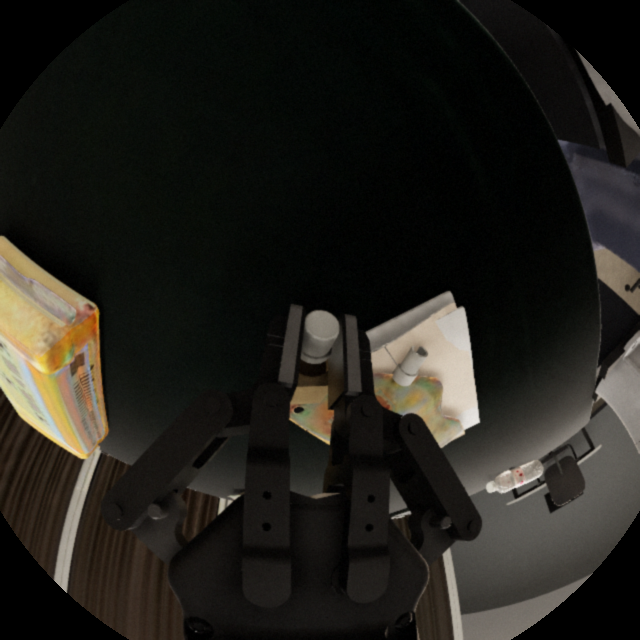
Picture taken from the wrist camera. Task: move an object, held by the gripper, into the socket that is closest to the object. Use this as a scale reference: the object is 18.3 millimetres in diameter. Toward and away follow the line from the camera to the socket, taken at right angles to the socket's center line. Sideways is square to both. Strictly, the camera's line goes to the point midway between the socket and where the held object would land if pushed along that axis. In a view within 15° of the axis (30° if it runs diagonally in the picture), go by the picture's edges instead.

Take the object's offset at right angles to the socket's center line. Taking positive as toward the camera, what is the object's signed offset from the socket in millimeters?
-2.9 mm

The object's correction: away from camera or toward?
Toward the camera.

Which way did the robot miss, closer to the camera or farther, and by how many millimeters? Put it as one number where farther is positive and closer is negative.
+2.9 mm
